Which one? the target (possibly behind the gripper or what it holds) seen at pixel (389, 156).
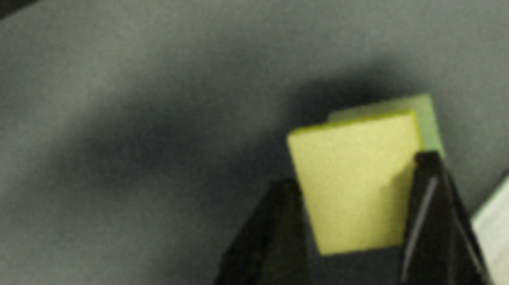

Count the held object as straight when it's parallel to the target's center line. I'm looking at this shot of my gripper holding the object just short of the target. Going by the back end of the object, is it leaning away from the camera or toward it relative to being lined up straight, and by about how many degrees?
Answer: Away from the camera, 6°

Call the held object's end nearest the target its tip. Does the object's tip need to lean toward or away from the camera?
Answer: It needs to lean away from the camera.

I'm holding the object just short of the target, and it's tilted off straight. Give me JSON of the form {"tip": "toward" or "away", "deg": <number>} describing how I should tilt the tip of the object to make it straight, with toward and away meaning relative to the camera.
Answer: {"tip": "away", "deg": 6}

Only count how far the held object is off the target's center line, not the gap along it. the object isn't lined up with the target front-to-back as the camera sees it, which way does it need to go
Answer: back, away from the camera

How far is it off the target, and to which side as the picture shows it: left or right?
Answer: 3 mm to the left

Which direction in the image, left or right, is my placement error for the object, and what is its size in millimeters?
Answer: Left, 3 mm

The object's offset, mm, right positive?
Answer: -3 mm
